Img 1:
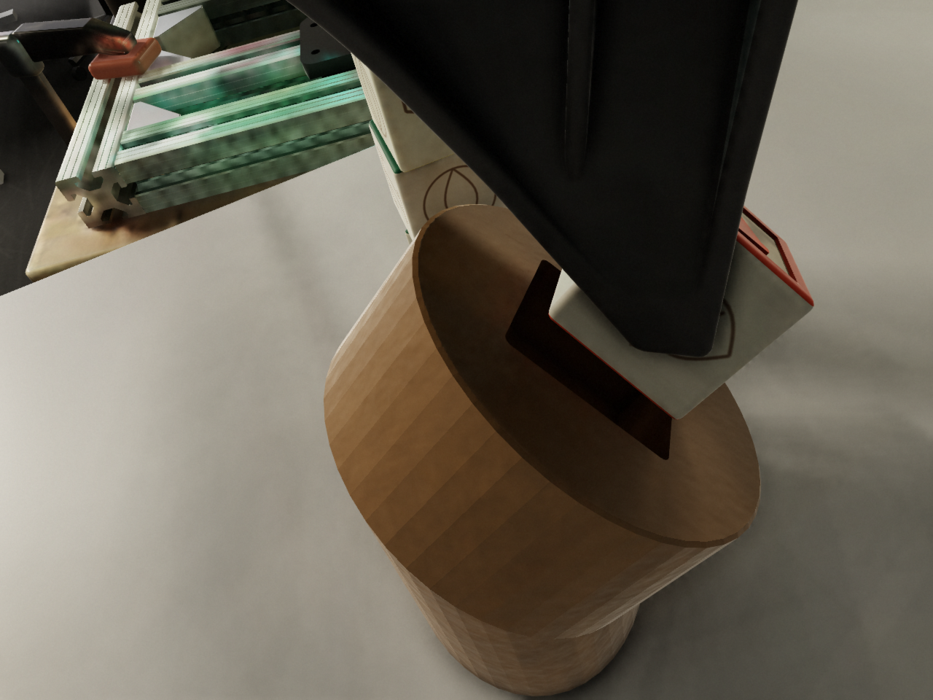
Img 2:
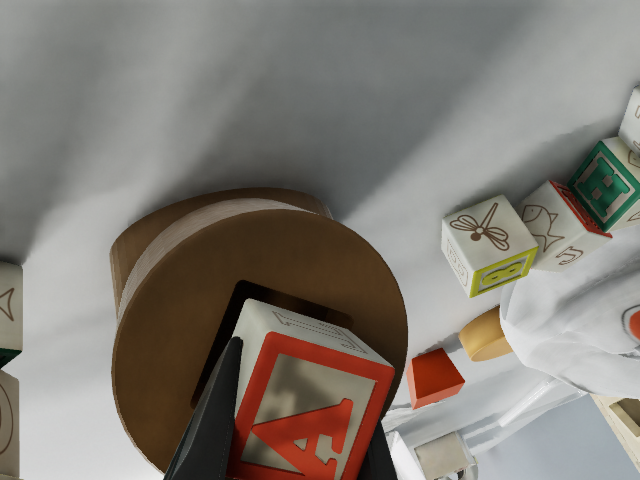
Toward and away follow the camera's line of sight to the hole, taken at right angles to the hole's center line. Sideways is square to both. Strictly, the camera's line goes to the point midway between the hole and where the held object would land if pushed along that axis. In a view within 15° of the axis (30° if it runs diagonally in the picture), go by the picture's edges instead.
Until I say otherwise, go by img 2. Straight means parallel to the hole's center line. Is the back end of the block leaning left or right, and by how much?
Left, 2.9°
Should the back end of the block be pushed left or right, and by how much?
Right, 2.9°
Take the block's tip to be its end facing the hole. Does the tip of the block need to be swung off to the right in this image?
No.
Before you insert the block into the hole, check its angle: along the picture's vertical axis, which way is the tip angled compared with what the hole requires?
Down
